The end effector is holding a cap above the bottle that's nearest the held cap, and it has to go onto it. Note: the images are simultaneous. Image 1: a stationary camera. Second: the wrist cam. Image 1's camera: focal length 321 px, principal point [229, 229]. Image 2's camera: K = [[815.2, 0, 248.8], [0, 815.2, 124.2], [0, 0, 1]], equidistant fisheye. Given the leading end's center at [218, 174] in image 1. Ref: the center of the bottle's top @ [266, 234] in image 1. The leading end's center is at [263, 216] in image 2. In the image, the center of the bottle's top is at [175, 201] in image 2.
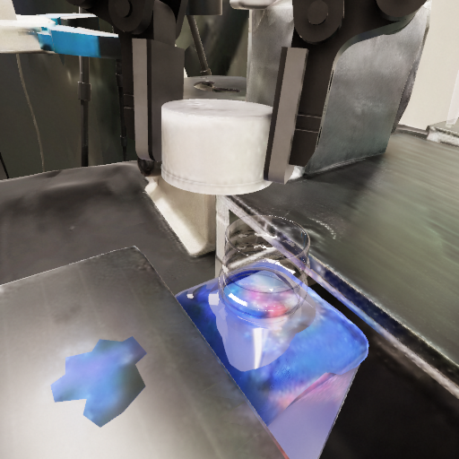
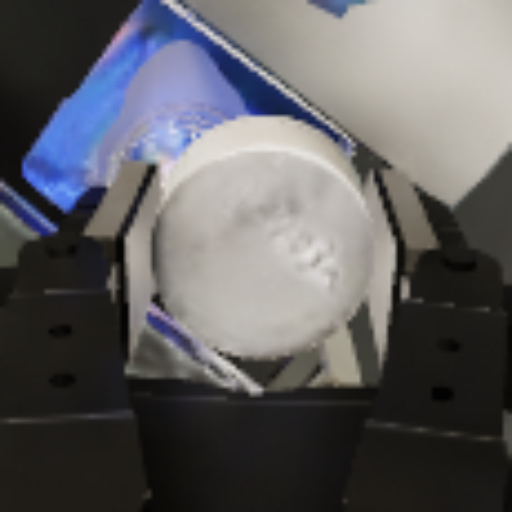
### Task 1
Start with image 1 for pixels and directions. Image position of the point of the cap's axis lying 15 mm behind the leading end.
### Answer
[219, 132]
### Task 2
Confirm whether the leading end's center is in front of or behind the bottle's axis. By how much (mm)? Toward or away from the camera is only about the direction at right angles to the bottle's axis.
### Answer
3 mm behind
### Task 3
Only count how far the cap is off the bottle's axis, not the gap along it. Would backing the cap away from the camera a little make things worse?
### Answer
Yes
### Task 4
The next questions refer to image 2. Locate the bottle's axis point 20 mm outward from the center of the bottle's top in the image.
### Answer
[164, 222]
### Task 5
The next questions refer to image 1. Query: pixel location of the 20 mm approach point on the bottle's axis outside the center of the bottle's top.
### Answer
[272, 188]
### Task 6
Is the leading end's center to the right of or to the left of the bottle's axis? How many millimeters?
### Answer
20 mm left
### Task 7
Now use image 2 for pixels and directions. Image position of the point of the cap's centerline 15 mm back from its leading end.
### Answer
[263, 242]
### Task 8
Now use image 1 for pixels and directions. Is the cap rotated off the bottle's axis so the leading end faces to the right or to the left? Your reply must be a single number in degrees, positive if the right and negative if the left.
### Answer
-0.9
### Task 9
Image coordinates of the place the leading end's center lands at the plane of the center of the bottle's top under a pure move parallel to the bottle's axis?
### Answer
[217, 227]
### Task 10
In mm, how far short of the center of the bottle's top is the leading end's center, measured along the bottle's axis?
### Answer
23 mm
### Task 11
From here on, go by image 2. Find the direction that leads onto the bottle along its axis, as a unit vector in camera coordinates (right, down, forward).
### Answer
[0.03, -0.12, 0.99]
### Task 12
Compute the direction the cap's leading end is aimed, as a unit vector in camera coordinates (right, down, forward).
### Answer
[0.02, -0.20, 0.98]
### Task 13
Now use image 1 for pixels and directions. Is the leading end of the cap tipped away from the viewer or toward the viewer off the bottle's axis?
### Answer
toward
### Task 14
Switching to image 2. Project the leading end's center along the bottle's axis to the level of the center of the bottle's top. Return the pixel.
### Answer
[264, 192]
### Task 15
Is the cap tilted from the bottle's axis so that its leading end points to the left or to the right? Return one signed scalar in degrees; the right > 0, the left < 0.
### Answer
-0.4
